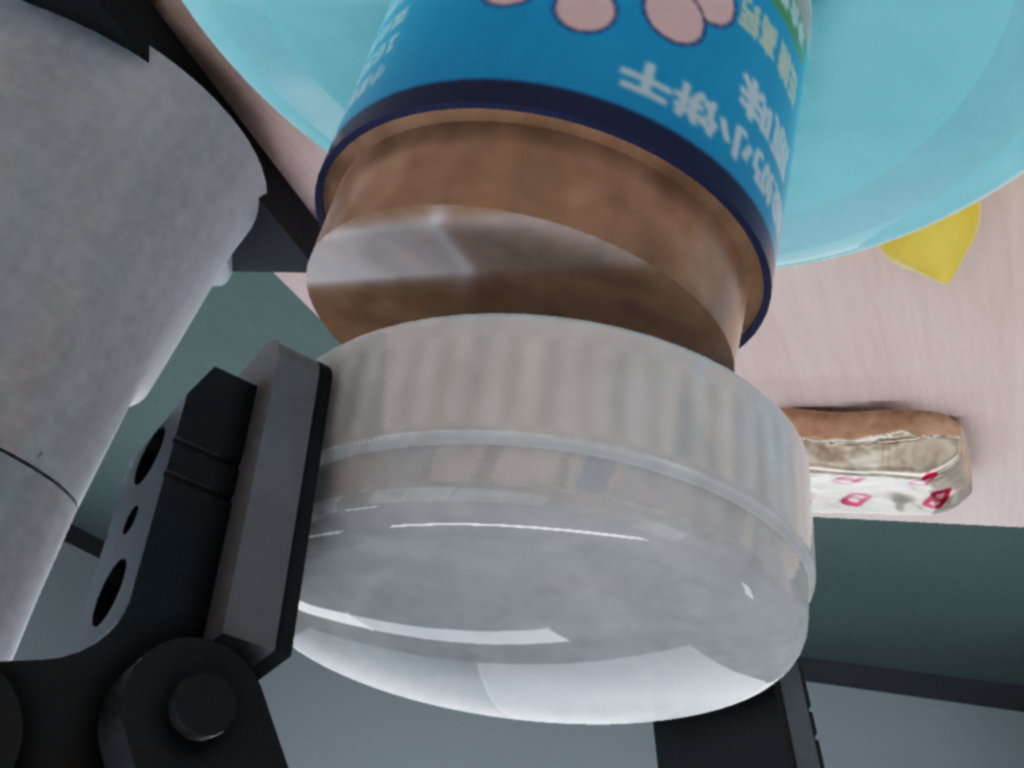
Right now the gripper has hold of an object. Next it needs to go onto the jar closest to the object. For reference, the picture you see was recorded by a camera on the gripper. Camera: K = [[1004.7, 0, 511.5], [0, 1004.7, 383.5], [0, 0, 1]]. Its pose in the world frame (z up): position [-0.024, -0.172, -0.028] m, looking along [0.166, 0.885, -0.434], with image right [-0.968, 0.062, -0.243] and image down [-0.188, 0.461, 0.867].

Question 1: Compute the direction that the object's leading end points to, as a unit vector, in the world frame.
[0.14, 0.12, -0.98]

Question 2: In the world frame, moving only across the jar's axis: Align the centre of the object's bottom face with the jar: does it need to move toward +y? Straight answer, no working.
No

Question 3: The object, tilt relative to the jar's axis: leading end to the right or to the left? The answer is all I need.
Left

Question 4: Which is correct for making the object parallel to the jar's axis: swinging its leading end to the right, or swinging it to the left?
Right

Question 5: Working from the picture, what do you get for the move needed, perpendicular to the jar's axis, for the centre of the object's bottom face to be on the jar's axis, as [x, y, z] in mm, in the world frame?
[7.7, -0.6, 0.0]

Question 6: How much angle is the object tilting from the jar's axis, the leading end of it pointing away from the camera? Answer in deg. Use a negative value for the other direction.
+8

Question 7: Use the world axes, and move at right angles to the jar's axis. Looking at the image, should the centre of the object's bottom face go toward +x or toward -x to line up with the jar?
+x

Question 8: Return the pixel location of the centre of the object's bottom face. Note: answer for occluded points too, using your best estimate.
[537, 473]

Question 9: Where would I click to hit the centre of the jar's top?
[515, 343]

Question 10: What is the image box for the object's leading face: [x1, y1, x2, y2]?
[277, 310, 807, 580]

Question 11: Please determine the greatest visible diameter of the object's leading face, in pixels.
532 px

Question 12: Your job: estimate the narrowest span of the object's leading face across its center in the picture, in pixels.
263 px

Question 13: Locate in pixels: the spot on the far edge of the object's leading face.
[508, 574]

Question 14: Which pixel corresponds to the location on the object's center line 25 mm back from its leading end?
[517, 654]

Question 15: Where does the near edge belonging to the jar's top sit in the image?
[541, 217]

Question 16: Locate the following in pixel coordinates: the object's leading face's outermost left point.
[277, 430]

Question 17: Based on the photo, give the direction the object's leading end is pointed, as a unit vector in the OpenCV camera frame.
[0.11, -0.82, 0.56]

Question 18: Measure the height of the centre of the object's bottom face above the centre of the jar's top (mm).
18.5 mm

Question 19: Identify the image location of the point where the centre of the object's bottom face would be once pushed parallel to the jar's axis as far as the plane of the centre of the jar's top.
[568, 355]
